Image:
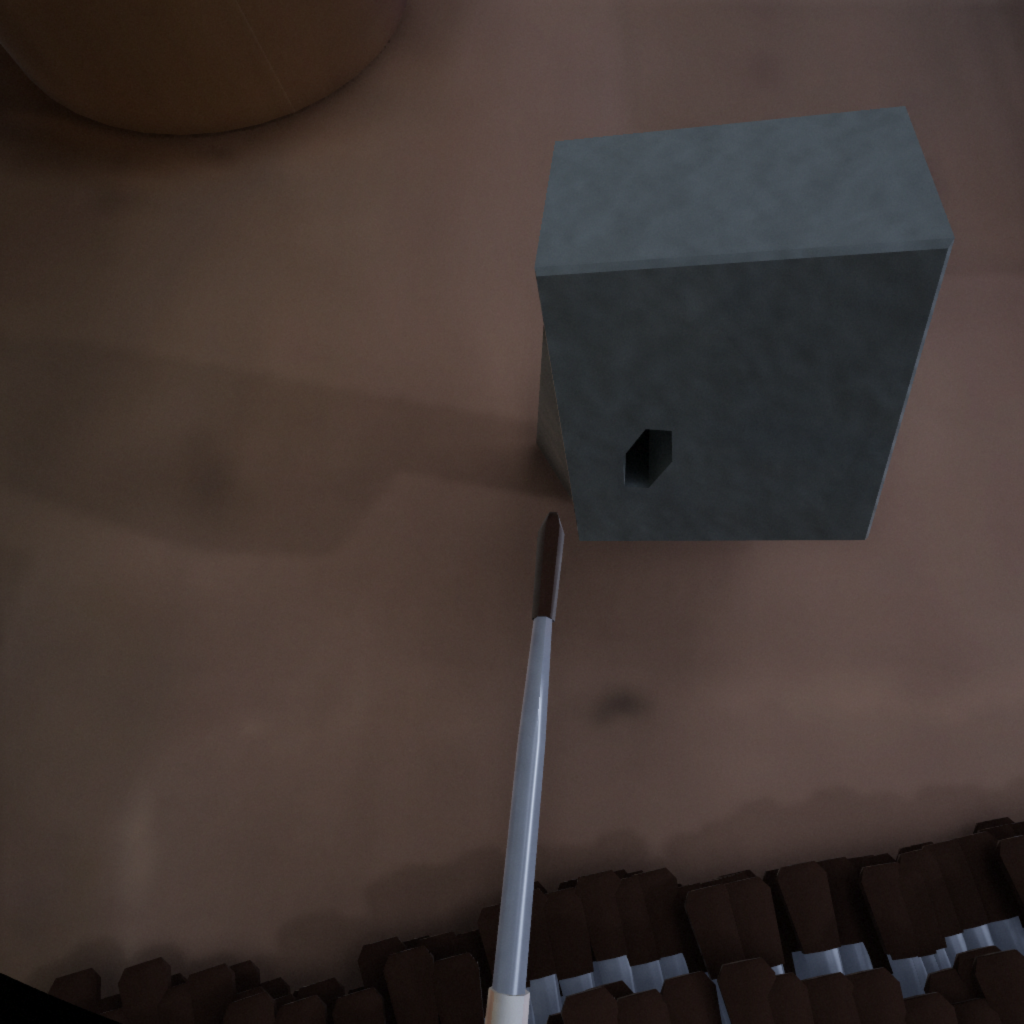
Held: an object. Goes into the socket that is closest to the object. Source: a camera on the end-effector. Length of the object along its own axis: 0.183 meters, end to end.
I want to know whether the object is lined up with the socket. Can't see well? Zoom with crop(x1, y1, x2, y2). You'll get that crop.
crop(340, 330, 820, 810)
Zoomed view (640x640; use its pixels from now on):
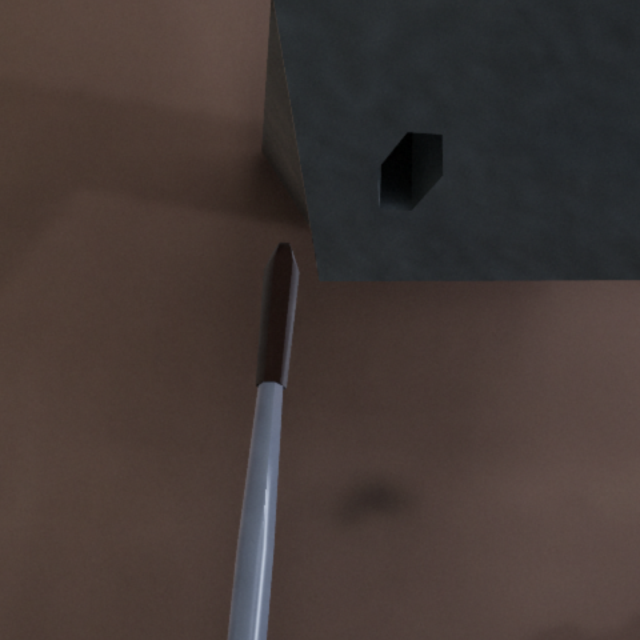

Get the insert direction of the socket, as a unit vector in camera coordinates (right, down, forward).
[0.11, -0.78, 0.61]

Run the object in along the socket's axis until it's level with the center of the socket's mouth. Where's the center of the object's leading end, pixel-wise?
(293, 160)

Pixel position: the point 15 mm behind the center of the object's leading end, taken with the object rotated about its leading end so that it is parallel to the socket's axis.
(263, 434)

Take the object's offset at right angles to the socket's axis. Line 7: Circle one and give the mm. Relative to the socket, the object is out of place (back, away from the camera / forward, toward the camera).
Forward, toward the camera, 0.8 mm

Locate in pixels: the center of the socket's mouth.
(409, 173)

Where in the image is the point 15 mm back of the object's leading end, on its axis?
(264, 458)

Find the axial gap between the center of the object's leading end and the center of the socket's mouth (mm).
9.0 mm

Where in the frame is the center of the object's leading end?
(283, 251)

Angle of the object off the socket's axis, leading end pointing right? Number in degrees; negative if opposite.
1

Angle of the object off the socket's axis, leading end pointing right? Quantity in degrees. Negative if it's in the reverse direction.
1

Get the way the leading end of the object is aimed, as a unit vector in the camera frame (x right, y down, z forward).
[0.10, -0.95, 0.28]

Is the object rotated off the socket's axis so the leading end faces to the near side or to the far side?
near side

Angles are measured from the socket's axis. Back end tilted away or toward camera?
away
